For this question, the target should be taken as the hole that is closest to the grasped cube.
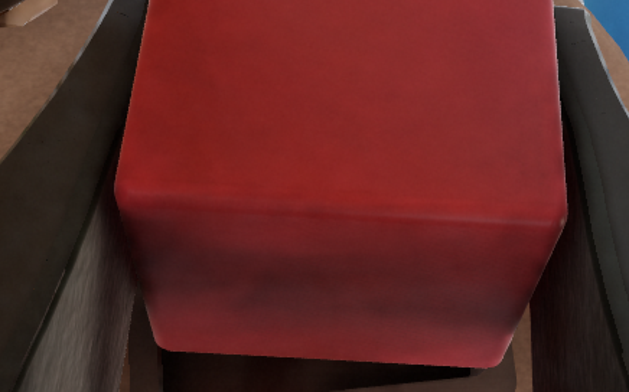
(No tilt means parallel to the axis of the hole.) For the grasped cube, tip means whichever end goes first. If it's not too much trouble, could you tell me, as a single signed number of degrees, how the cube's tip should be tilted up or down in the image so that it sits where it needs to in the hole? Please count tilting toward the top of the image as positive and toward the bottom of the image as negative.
+13.3°
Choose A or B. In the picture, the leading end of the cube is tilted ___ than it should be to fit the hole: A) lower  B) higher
A
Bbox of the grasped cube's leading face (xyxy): [154, 66, 500, 372]
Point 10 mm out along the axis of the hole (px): (318, 213)
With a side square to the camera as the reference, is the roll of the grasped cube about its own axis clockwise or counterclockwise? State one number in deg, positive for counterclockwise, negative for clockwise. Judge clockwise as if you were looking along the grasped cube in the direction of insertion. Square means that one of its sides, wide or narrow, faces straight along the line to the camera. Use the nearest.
2.0
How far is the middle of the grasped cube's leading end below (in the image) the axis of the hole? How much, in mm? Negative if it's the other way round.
0.2
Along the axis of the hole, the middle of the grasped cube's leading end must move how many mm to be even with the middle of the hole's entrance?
Unclear from nearly end-on: roughly 0 to 18 mm. A look from the side would help.
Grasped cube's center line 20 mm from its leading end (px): (344, 143)
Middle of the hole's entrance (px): (314, 227)
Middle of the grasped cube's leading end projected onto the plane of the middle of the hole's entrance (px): (330, 229)
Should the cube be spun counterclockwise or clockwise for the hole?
Counterclockwise
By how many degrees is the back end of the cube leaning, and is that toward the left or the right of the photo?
2.4°, toward the left.
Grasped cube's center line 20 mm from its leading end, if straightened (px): (350, 174)
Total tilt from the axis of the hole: 13.5 degrees
